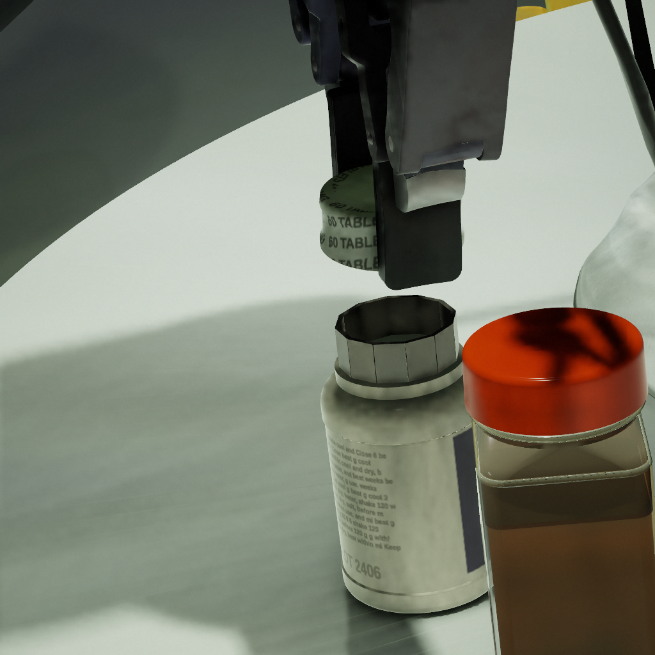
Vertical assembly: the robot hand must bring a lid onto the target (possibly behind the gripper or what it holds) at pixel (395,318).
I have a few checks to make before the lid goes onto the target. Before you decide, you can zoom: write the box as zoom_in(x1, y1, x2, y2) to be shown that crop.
zoom_in(270, 160, 550, 440)
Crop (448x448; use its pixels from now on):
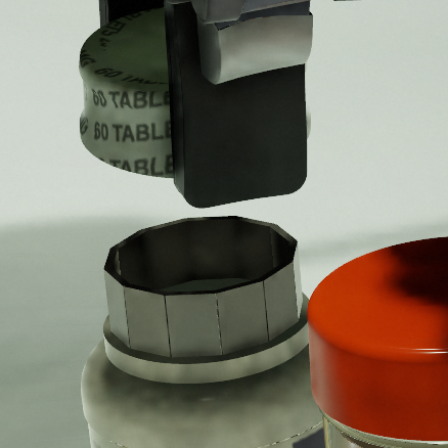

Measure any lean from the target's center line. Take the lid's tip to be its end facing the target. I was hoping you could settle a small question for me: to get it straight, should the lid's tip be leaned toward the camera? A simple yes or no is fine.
Yes
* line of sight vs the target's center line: 66 deg
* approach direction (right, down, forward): [0.12, 0.91, 0.40]
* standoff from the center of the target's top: 22.5 mm
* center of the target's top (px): [200, 253]
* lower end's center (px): [195, 128]
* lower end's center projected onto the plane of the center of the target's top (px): [209, 248]

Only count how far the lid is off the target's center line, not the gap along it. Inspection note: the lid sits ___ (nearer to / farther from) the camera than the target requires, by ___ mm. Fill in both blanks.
Farther from, 1.8 mm

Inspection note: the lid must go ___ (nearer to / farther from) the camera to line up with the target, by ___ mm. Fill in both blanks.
Nearer to, 1.8 mm

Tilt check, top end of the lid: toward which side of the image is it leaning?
Right

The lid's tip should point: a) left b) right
b
